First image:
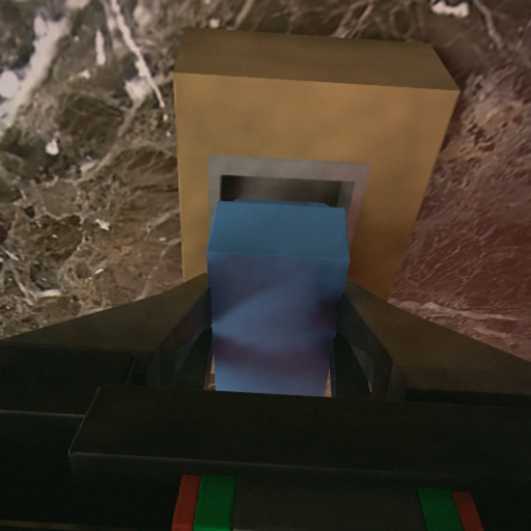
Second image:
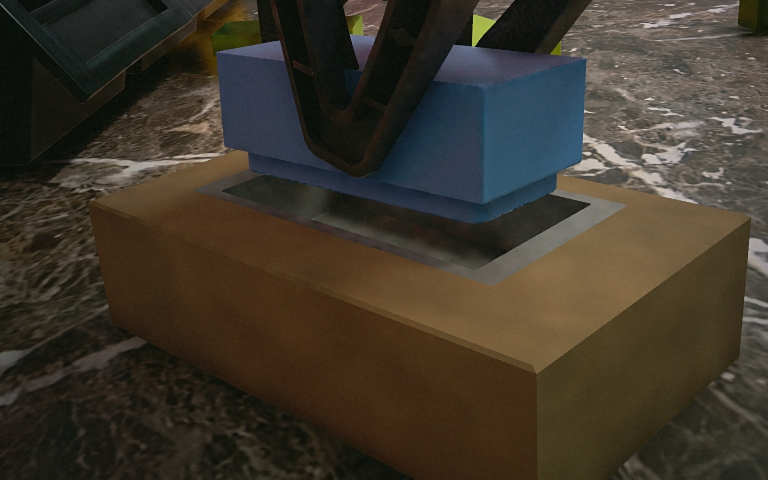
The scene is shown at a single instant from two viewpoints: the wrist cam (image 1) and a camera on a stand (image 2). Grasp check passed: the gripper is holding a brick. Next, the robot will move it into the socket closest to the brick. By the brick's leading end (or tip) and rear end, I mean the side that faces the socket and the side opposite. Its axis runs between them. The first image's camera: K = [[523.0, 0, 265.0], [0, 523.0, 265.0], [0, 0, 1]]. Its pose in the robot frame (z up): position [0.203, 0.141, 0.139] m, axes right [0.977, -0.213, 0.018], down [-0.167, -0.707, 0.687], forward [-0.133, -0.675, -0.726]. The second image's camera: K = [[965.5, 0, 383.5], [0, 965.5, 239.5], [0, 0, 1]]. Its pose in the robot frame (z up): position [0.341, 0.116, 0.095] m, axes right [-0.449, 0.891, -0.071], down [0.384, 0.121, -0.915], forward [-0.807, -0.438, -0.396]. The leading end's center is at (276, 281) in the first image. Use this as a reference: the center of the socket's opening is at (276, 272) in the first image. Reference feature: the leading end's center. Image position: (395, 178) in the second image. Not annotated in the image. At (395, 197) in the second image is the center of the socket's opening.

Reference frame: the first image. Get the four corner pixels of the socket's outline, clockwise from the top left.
(220, 174), (355, 181), (318, 343), (217, 340)
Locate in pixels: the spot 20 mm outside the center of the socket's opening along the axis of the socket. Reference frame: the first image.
(279, 324)
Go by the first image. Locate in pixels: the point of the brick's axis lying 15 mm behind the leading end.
(274, 320)
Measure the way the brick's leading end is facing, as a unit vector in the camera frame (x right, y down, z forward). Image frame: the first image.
[0.05, -0.69, 0.72]
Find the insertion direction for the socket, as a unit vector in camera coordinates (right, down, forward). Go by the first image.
[-0.02, -0.69, 0.73]
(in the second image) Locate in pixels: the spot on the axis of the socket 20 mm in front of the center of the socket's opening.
(388, 96)
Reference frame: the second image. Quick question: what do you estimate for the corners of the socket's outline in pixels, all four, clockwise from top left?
(220, 191), (340, 145), (592, 203), (475, 270)
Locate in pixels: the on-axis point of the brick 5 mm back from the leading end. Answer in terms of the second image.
(394, 153)
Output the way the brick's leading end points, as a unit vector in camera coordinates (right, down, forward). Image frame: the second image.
[0.03, 0.94, 0.34]
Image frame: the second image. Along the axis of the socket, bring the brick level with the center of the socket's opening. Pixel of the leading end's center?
(396, 196)
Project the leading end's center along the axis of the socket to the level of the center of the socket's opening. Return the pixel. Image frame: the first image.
(275, 272)
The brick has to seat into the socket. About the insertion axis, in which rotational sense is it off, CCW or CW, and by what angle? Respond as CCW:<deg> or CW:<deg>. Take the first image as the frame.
CCW:3
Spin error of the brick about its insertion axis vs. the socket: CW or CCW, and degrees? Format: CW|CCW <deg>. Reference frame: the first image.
CCW 3
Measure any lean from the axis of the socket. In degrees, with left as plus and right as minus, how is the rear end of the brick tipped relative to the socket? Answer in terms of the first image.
+4°
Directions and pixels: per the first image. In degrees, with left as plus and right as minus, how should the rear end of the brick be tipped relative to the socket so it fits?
-4°
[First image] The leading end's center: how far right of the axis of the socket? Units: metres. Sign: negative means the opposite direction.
-0.0003
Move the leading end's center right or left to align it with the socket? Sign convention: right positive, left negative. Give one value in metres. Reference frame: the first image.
0.0003
